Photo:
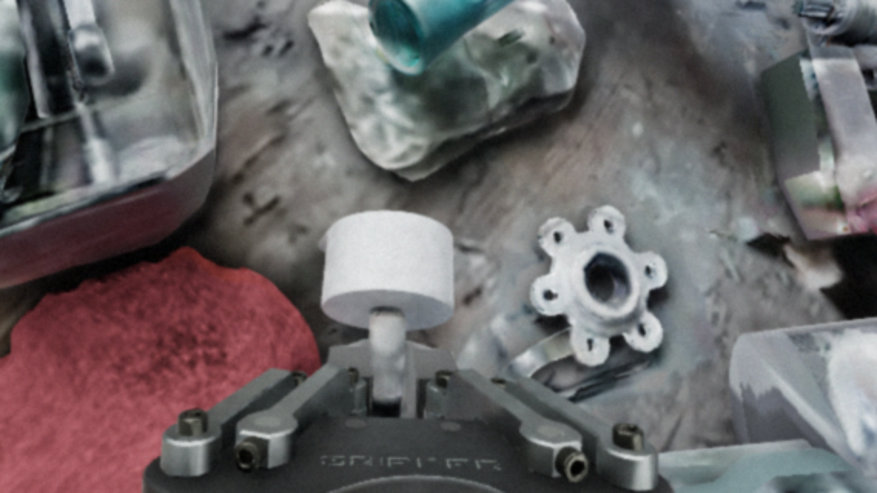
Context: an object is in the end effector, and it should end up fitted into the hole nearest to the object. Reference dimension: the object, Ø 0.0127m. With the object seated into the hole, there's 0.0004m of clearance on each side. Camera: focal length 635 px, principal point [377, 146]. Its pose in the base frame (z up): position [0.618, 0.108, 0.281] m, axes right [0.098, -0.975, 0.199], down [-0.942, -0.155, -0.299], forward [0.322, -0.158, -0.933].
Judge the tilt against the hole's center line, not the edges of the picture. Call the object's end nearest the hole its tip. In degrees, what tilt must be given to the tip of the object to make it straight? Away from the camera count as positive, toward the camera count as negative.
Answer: +17°
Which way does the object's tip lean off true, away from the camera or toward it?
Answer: Toward
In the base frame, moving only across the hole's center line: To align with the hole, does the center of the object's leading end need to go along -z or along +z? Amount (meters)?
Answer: -z, 0.0046 m
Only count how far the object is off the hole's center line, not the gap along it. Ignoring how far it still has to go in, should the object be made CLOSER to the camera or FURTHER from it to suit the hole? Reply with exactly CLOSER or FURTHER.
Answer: FURTHER
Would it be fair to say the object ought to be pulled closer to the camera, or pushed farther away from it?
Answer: pushed
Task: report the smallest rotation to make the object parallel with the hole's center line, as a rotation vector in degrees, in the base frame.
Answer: [-1, 17, -4]
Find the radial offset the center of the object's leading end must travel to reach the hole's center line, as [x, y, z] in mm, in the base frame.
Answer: [-1.1, -0.6, -4.6]
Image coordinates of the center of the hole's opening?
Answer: [387, 312]
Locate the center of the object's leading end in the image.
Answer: [388, 312]
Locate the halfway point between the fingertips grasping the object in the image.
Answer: [385, 347]
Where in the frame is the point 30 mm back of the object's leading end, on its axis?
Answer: [385, 402]
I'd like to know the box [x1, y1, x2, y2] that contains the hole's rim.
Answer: [368, 306, 405, 317]
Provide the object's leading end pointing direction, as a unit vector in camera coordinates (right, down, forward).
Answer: [0.04, -0.97, 0.26]
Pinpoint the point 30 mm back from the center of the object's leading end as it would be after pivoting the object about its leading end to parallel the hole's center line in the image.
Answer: [384, 402]
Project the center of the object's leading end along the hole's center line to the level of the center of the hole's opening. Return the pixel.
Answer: [388, 307]
